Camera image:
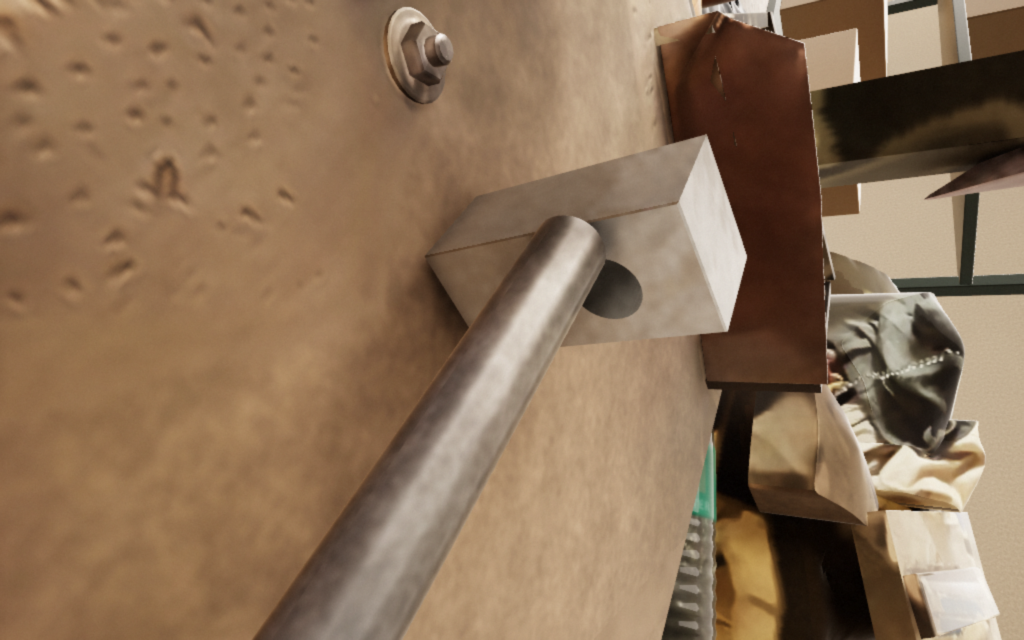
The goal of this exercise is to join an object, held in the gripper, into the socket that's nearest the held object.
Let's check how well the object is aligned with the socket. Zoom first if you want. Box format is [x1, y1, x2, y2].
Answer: [420, 60, 800, 440]
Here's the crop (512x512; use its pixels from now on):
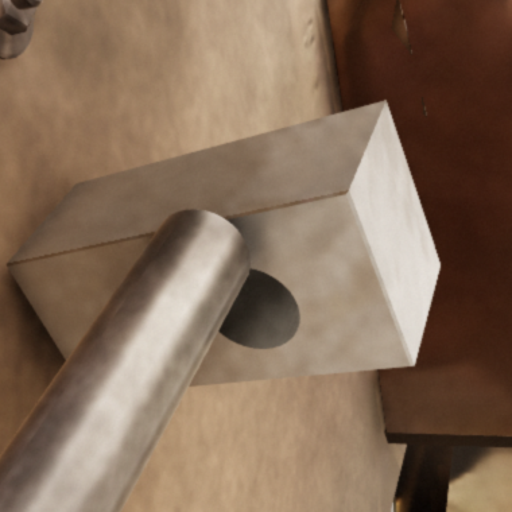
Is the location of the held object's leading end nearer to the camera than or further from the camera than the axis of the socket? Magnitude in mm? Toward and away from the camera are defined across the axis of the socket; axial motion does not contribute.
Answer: nearer, 9.0 mm
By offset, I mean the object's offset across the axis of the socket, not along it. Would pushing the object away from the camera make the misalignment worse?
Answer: No
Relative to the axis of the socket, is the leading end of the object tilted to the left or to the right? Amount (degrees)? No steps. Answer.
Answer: right, 1 degree
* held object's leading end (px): [203, 251]
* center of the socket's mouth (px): [250, 309]
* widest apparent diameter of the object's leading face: 101 px
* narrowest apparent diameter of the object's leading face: 77 px
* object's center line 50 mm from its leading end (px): [98, 422]
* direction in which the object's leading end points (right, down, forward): [0.40, -0.63, 0.67]
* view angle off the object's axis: 40 degrees
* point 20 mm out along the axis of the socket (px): [219, 373]
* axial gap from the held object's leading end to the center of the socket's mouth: 0.8 mm
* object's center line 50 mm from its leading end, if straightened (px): [103, 427]
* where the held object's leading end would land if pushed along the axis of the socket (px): [205, 249]
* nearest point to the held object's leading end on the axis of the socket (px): [249, 312]
